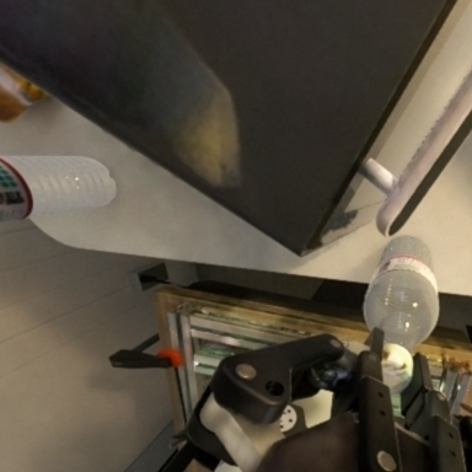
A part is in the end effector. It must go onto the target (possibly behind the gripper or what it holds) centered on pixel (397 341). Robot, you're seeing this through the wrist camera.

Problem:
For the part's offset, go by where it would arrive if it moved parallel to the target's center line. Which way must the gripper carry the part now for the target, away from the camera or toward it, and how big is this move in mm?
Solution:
Away from the camera, 2.1 mm.
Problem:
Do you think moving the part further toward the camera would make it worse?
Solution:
Yes
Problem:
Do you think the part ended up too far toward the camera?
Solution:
Yes
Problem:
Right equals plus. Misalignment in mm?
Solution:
-2.8 mm
